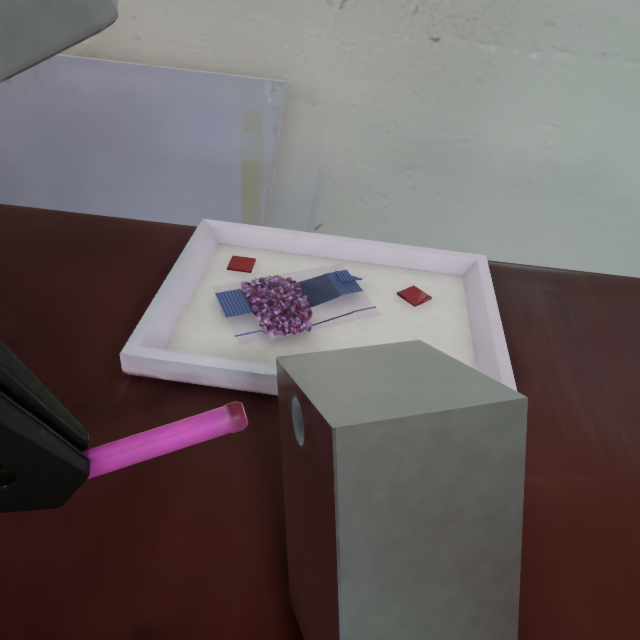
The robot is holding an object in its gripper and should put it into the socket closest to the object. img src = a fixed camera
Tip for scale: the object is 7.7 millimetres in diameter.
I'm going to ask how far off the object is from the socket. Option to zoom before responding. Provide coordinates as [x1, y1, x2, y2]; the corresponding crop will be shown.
[90, 300, 340, 550]
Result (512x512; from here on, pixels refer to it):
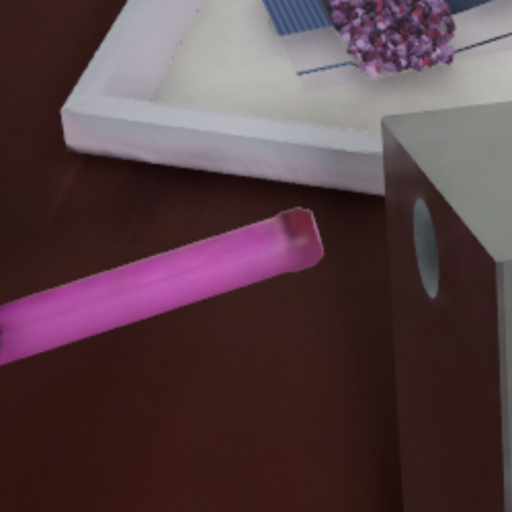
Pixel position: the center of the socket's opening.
(425, 247)
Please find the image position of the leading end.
(317, 232)
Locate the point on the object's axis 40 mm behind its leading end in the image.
(10, 332)
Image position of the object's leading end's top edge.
(308, 203)
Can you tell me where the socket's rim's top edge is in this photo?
(418, 197)
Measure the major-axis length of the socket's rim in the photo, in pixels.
101 px
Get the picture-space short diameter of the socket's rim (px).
21 px
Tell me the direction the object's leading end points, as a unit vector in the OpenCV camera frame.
[0.95, -0.29, 0.11]
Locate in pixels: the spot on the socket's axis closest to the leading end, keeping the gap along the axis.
(323, 263)
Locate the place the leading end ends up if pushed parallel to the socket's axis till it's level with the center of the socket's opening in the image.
(418, 218)
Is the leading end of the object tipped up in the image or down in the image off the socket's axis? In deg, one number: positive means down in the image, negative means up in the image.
-10
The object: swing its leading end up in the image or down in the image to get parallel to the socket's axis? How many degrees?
down, 10°
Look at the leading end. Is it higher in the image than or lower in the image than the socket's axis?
higher
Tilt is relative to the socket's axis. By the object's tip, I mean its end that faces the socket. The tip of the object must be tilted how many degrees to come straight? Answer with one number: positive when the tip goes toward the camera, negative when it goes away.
-11°
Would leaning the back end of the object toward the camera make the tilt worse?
No
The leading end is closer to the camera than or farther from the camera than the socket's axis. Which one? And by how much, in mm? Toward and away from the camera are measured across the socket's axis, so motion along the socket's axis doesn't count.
farther, 2 mm
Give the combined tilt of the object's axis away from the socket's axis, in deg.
14°
